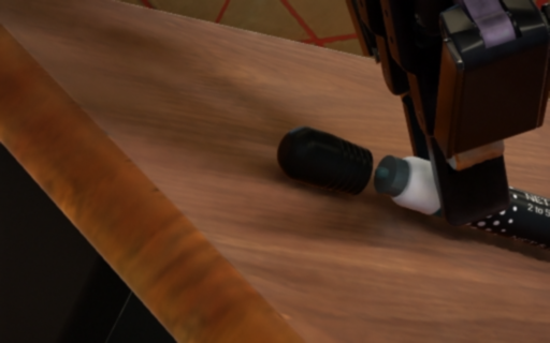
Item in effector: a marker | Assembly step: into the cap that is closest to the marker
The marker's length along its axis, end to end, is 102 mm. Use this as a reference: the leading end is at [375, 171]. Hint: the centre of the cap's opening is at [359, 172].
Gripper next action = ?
Move the marker 1.8 mm down in the image. Then slide it straight in.
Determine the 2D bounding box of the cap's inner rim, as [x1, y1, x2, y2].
[346, 150, 372, 193]
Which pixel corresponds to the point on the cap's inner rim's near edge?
[370, 175]
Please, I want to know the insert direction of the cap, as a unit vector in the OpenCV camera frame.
[-0.84, -0.26, -0.48]
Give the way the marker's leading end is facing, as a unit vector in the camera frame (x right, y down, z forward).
[-0.84, -0.25, -0.48]
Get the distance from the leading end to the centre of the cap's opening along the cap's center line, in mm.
5.4 mm
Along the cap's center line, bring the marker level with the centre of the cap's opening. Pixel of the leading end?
[361, 166]
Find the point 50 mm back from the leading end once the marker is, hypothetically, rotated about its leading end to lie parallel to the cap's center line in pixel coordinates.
[499, 211]
